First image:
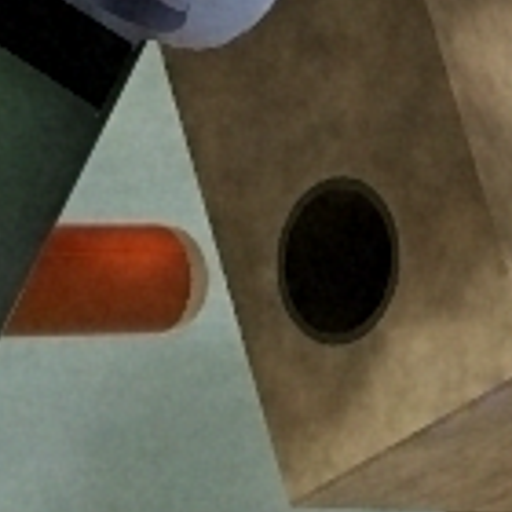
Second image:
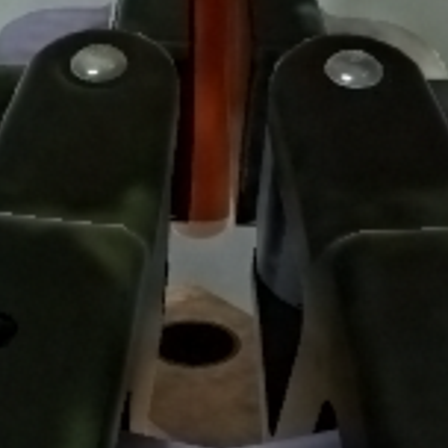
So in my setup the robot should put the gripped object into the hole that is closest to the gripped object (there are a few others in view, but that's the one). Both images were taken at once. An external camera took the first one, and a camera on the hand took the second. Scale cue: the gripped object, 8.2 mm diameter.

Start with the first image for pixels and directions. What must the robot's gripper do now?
Swing the gripped object's rear end 4° toward the top of the picture, pivoting on its leading end. Move the gripped object 2.3 mm toward the top of the picture. Then push it straight in.
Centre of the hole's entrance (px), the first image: [337, 261]
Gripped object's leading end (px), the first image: [178, 278]
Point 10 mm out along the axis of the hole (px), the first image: [247, 253]
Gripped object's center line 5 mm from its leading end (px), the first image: [129, 279]
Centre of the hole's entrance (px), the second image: [193, 342]
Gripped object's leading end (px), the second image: [198, 229]
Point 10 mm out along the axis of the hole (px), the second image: [197, 281]
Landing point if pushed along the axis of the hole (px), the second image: [192, 334]
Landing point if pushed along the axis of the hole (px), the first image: [332, 290]
